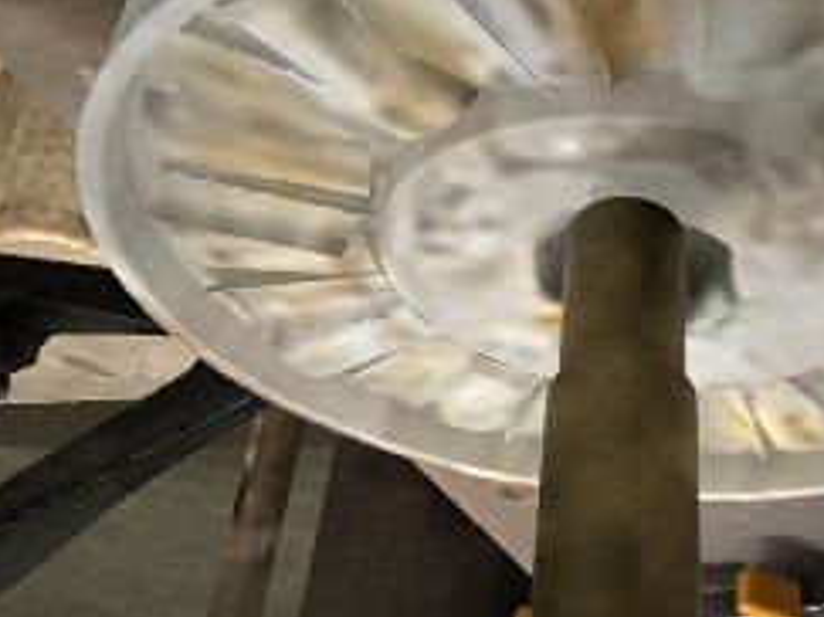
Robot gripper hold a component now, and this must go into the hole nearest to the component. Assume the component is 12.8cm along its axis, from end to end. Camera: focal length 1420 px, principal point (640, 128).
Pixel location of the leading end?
(626, 234)
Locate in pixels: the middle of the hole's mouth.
(640, 275)
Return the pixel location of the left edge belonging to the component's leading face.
(567, 231)
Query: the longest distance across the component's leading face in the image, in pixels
118 px
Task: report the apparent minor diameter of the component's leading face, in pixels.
78 px
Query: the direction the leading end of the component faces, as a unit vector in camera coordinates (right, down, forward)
[0.01, -0.70, 0.71]
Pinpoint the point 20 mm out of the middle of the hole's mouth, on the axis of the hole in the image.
(628, 428)
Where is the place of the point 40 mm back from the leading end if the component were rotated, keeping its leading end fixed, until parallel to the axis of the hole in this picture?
(593, 589)
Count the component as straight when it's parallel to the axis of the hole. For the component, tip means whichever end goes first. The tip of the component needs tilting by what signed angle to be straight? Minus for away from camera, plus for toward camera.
+9.1°
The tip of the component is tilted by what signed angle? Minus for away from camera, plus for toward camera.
-9.1°
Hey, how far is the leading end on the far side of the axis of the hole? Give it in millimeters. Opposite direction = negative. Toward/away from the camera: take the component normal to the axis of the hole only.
-14.2
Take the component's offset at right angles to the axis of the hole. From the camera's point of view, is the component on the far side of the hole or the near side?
The near side
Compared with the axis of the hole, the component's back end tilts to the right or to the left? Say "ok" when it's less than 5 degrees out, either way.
ok
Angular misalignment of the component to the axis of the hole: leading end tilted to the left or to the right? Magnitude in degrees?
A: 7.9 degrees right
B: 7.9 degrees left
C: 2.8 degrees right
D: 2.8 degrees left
D
